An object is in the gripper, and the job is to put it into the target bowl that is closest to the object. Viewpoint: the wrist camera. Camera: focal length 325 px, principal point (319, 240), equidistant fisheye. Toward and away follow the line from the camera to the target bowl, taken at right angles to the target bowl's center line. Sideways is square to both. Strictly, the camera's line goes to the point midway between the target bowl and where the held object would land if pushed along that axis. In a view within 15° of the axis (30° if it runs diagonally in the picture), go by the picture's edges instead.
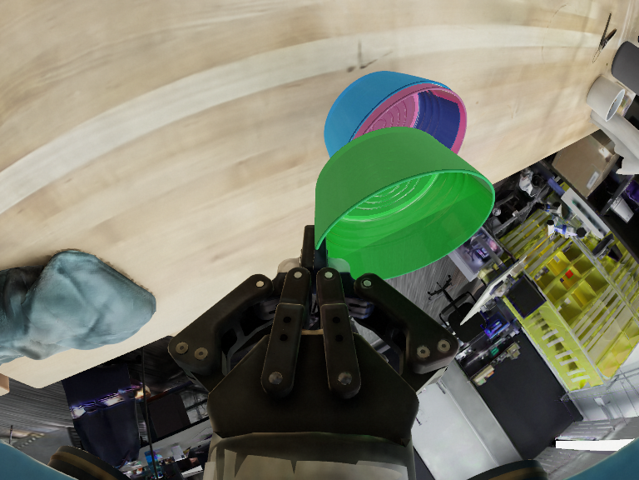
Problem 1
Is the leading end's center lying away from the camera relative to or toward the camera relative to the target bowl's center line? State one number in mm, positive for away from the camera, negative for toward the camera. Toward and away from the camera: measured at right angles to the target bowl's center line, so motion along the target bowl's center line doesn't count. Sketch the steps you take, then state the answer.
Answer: Leading end at (381, 177), target bowl at (412, 157)
Gap along the axis ≈ 11.9 mm
Pushed straight in, it lands at (371, 167)
Its miss has a component of 21.3 px toward the camera
Scale that way ≈ 0.77 px/mm
Offset = 21.3 / 0.77 = 27.7 mm
Answer: -27.7
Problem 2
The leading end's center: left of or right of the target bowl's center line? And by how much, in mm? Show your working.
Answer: Leading end at (381, 177), target bowl at (412, 157)
Gap along the axis ≈ 11.9 mm
Pushed straight in, it lands at (371, 167)
Its miss has a component of 35.9 px left
Scale that way ≈ 1.34 px/mm
Offset = 35.9 / 1.34 = 26.8 mm
Answer: left, 26.8 mm
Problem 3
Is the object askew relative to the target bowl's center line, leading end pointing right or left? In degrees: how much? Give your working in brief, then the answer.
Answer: Leading end at (381, 177)
50 mm back along its center line: (408, 238)
If it were straight, that would be at (426, 229)
The difference has a component of 19.5 px left
At about 1.63 px/mm, that's 19.5 / 1.63 = 12.0 mm
Its back end leans asin(12.0 / 50) = 14° that way, so its leading end points right
Answer: right, 14°
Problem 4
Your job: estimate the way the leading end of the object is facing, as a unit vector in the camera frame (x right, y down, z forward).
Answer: [-0.24, -0.83, 0.50]
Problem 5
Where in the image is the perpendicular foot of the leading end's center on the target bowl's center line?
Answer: (422, 166)
